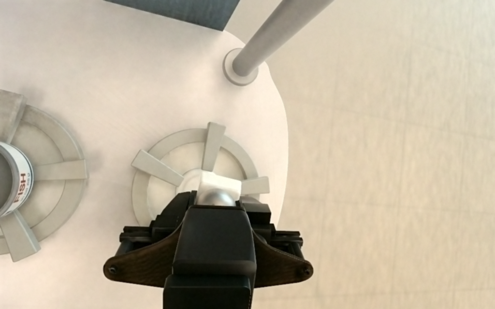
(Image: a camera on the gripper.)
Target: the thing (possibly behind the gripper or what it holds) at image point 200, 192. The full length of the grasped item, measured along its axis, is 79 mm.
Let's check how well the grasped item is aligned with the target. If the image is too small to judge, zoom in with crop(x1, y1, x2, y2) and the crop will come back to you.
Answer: crop(170, 130, 280, 240)
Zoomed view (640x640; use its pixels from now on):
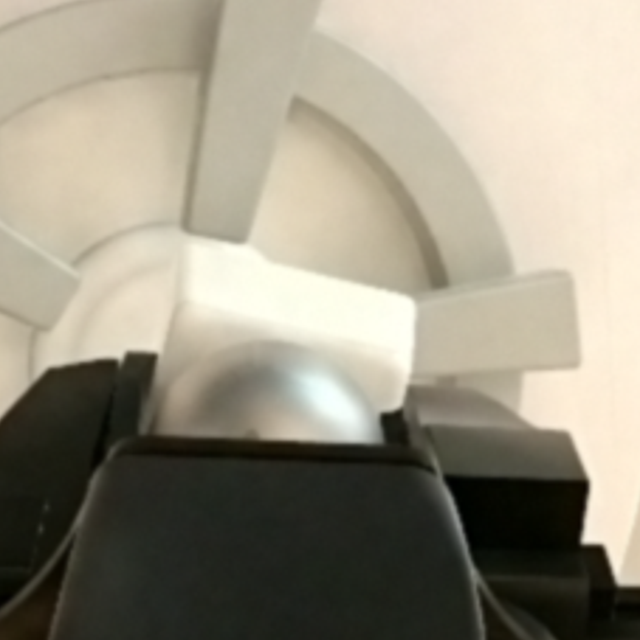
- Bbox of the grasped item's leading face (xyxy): [117, 240, 417, 536]

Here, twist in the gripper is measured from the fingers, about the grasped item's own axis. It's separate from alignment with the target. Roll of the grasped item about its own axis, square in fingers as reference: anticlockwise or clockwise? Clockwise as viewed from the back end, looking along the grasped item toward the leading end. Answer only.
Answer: Clockwise
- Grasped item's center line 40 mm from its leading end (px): (267, 425)
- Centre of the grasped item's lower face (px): (269, 388)
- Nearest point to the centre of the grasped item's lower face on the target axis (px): (226, 399)
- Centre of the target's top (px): (175, 362)
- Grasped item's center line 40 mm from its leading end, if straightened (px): (336, 429)
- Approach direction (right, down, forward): [-0.31, 0.02, 0.95]
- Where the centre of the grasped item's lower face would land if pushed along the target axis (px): (211, 353)

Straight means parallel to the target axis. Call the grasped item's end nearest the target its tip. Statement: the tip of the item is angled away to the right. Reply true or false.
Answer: true

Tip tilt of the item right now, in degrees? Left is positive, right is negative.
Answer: -12°
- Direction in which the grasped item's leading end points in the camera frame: [-0.10, 0.04, 0.99]
